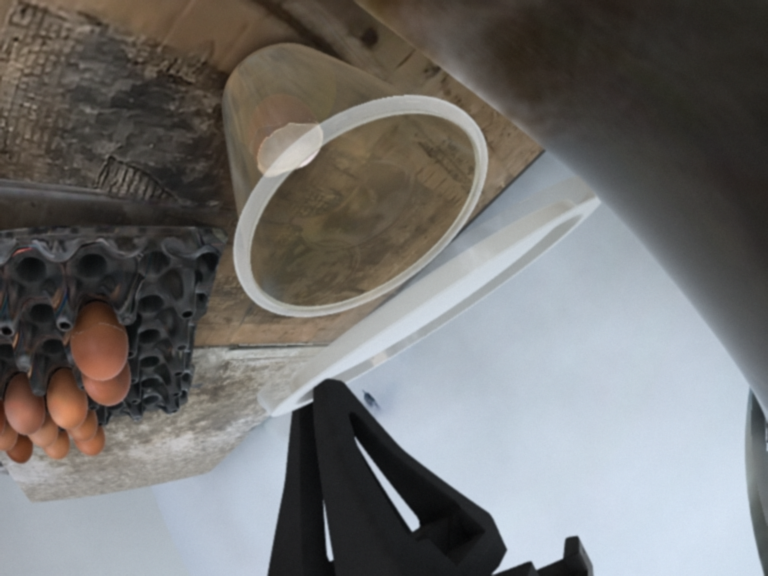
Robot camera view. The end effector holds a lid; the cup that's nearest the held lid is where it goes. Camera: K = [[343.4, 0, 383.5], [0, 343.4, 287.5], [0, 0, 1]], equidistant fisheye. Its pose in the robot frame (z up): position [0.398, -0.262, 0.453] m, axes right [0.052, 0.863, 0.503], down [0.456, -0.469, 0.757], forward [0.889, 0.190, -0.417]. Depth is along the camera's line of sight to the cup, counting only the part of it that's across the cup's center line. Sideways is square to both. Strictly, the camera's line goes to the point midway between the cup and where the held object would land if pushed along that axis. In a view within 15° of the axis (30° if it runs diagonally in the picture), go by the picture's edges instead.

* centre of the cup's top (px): [378, 231]
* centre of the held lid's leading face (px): [435, 302]
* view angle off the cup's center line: 57°
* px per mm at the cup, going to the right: 2.6
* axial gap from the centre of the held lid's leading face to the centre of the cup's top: 40.5 mm
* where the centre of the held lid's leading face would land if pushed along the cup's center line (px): [368, 212]
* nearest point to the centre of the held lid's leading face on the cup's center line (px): [439, 315]

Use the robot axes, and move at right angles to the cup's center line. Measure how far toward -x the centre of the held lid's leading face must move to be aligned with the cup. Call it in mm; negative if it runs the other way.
-13.3

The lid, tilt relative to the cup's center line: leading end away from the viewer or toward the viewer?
toward

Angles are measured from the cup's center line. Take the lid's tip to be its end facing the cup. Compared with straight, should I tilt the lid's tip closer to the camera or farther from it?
Farther from the camera.

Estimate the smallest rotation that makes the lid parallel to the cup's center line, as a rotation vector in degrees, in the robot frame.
[1, -12, 0]

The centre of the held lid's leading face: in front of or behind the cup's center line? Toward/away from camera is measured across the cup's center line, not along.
in front
